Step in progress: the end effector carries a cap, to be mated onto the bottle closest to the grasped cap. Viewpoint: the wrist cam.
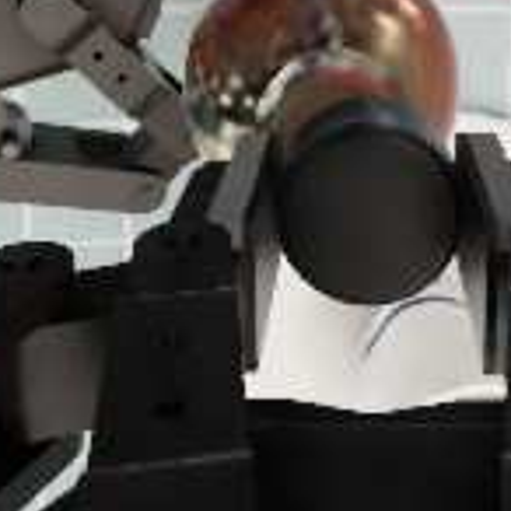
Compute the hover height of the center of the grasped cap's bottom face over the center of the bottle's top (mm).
4.4 mm
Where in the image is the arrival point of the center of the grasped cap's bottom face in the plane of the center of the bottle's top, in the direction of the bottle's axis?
(364, 172)
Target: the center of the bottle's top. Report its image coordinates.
(341, 155)
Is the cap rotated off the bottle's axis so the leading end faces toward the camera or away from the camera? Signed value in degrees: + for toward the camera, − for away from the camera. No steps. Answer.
-4
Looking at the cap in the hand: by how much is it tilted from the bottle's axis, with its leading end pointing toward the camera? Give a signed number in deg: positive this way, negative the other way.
-4
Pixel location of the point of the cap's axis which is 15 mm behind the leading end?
(369, 215)
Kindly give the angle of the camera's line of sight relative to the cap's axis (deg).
20°
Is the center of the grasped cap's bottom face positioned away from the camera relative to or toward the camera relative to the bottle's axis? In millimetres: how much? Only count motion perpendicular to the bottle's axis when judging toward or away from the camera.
Away, 4.5 mm
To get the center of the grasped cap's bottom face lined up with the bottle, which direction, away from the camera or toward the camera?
Toward
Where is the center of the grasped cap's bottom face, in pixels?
(367, 182)
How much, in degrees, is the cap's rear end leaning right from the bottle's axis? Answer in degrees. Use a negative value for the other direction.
-5
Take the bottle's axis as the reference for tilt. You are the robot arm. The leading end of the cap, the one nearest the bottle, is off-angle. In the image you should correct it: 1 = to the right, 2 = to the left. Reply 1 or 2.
2
